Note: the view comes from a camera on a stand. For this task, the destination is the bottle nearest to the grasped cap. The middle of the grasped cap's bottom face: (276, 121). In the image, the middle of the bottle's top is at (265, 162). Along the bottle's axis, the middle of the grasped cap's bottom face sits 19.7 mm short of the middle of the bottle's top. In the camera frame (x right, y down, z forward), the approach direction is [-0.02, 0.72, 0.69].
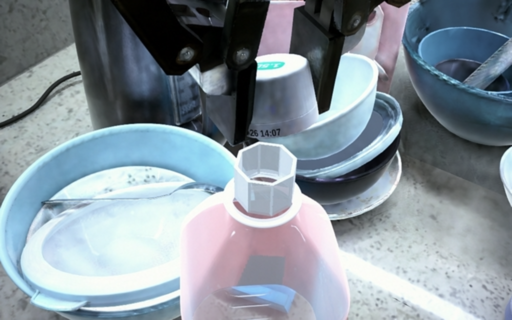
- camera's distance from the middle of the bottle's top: 21.8 cm
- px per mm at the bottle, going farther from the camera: 1.7
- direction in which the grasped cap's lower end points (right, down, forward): [0.16, 0.89, 0.44]
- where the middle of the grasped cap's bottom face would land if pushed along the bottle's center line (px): (274, 159)
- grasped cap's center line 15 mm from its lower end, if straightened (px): (278, 88)
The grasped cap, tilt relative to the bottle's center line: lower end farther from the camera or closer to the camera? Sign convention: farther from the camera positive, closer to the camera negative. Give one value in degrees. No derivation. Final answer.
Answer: -17.1
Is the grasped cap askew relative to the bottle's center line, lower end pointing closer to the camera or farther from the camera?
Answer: closer
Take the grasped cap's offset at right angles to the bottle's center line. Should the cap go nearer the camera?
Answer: Yes
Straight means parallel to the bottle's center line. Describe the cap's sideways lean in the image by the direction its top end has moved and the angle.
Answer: Left, 11.2°
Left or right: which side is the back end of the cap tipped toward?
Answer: Left
